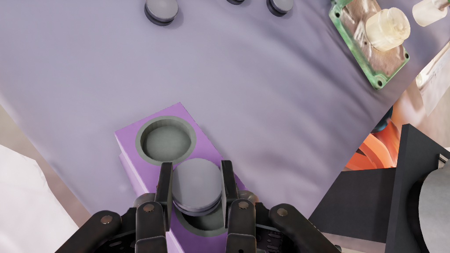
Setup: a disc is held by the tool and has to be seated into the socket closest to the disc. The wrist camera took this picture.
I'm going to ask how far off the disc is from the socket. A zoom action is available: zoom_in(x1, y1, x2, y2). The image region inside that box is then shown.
zoom_in(130, 120, 260, 250)
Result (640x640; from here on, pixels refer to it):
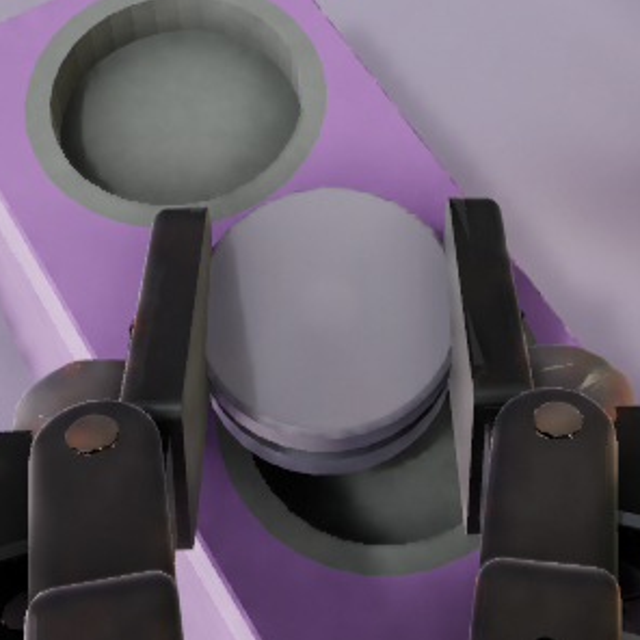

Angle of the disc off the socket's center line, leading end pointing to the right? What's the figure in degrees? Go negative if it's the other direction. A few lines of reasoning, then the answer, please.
Leading end at (329, 353)
10 mm back along its center line: (329, 322)
If it were straight, that would be at (330, 322)
The difference has a component of 1.1 px to the left
At about 7.79 px/mm, that's 1.1 / 7.79 = 0.1 mm
Its tail end leans asin(0.1 / 10) = 1° that way, so its leading end points to the right
Final answer: 1

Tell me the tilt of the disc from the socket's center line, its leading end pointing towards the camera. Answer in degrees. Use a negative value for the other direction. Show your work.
If it were straight, the disc would be seen about 22° from end-on
It's seen about 23° from end-on
Its tail end leans 23 - 22 = 1° further from the camera, so its leading end points nearer to the camera
Final answer: 1

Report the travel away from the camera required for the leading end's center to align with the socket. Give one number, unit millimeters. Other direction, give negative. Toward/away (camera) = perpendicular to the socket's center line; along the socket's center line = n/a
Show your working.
Leading end at (329, 353), socket at (386, 401)
Gap along the axis ≈ 2.0 mm
Pushed straight in, it lands at (329, 359)
Its miss has a component of 39.9 px further from the camera
Scale that way ≈ 7.12 px/mm
Offset = 39.9 / 7.12 = 5.6 mm
Final answer: -5.6
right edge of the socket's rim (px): (526, 406)
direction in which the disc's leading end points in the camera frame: [-0.07, 0.58, 0.81]
